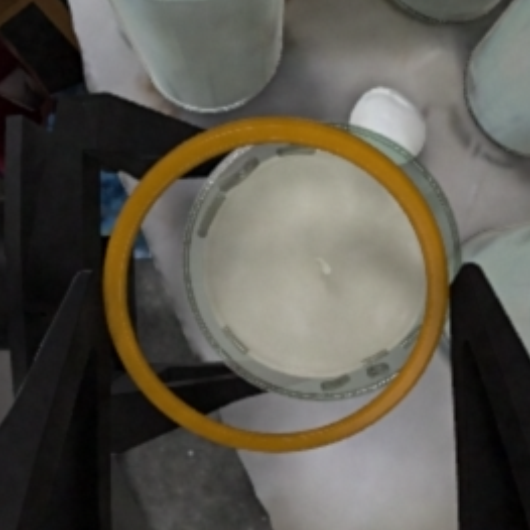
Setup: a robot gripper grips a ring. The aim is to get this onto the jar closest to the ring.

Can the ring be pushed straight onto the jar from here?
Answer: Not yet. Tilt the ring's rear end 13° up in the image, pivoting on its leading end. Shift the ring 11.2 mm right and 6.5 mm up in the image. Then push it straight on.
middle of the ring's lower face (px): (276, 288)
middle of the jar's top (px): (323, 260)
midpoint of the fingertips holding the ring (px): (275, 280)
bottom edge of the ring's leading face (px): (276, 439)
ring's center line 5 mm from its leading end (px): (276, 294)
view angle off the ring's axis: 14°
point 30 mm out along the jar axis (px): (332, 256)
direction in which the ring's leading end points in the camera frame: [-0.03, -0.12, 0.99]
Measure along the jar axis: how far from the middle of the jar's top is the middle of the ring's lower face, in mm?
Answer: Unclear when looking along the axis: probably 4 to 20 mm. A look from the side would help.
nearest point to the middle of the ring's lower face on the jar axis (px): (326, 259)
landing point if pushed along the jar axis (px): (277, 287)
